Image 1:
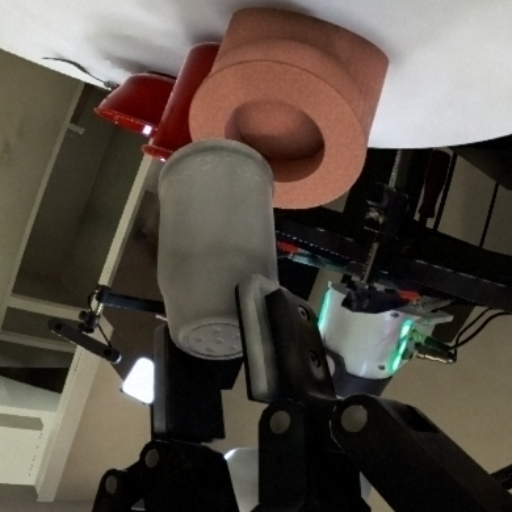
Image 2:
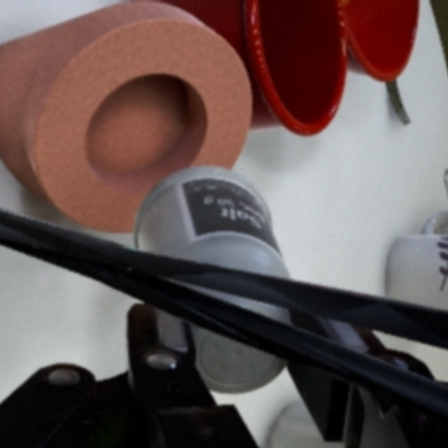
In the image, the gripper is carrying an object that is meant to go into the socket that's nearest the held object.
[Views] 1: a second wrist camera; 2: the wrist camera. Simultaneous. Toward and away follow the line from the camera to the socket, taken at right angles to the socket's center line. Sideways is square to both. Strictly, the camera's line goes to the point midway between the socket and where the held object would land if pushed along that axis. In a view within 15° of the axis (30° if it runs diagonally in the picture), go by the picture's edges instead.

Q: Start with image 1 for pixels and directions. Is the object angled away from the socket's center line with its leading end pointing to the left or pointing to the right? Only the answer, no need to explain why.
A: left

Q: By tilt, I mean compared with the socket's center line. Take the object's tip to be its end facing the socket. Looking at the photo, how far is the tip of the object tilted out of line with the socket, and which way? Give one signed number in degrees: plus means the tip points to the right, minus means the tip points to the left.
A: -18°

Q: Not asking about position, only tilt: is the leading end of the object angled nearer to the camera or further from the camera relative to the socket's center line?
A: further

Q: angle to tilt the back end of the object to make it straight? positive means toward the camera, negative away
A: -12°

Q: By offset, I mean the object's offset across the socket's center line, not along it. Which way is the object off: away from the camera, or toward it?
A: toward

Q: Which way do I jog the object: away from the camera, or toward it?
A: away
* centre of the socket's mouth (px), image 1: [273, 143]
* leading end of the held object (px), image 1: [216, 184]
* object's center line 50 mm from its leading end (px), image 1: [217, 282]
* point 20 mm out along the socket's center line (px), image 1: [261, 170]
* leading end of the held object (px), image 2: [200, 228]
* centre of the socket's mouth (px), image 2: [147, 137]
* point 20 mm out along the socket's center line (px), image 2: [167, 162]
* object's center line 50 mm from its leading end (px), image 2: [223, 305]
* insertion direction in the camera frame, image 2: [-0.30, -0.58, 0.75]
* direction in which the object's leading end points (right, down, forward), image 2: [0.03, -0.46, 0.89]
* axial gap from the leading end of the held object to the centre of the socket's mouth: 42.5 mm
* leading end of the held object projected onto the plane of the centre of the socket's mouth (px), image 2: [154, 168]
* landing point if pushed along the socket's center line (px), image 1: [248, 124]
